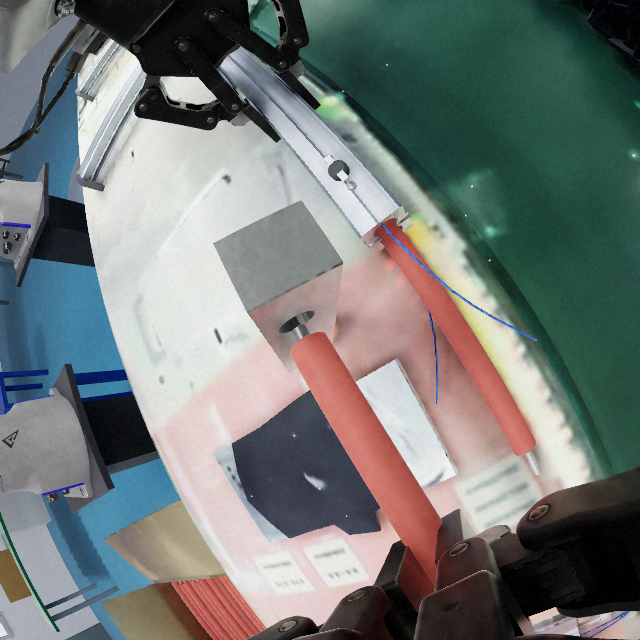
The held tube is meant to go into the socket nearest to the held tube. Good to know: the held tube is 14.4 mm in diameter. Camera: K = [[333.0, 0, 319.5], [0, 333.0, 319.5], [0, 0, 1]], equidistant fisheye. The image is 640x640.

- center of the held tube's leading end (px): (298, 327)
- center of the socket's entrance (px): (297, 322)
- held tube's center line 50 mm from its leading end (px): (372, 451)
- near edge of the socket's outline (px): (294, 316)
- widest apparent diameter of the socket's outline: 41 px
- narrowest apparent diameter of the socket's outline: 12 px
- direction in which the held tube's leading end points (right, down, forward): [-0.49, -0.79, 0.37]
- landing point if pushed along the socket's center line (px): (293, 320)
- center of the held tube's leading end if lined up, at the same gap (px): (301, 329)
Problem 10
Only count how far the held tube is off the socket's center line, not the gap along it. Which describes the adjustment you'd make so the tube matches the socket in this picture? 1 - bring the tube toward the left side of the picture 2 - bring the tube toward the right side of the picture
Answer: 2
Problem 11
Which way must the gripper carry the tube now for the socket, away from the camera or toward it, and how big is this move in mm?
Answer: Away from the camera, 4.4 mm.
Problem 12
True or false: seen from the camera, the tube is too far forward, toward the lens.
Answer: True
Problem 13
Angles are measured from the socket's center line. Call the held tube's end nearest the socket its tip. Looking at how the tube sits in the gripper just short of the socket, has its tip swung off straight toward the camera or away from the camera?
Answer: Its tip has swung 7° away from the camera.
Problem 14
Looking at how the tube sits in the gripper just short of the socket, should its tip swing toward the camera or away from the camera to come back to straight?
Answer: Its tip should swing 7° toward the camera.
